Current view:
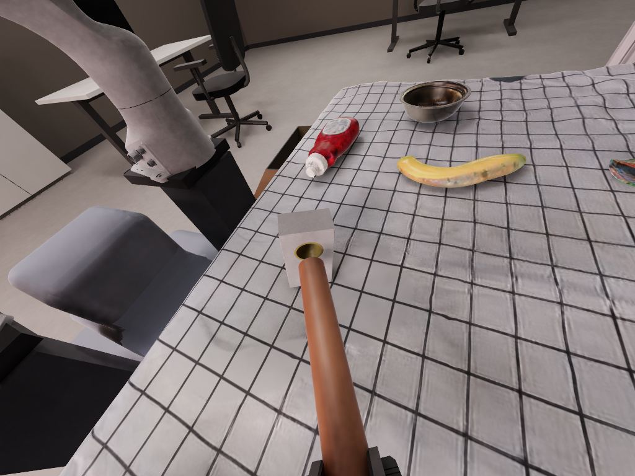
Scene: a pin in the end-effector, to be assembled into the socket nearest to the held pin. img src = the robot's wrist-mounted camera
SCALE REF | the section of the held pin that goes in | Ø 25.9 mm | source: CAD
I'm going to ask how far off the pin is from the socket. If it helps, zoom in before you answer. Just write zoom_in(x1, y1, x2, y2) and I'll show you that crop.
zoom_in(230, 220, 380, 370)
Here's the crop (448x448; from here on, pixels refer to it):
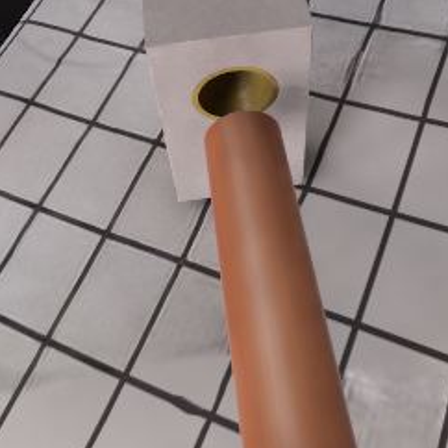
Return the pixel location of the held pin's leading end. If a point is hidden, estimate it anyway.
(242, 135)
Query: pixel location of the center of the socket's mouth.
(235, 94)
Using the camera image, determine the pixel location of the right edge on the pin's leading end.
(280, 128)
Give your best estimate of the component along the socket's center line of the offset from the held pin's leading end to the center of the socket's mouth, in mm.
17.4
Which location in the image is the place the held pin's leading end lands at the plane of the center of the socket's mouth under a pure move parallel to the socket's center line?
(235, 94)
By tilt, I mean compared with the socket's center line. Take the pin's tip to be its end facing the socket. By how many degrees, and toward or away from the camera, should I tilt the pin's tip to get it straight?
8 degrees, toward the camera.
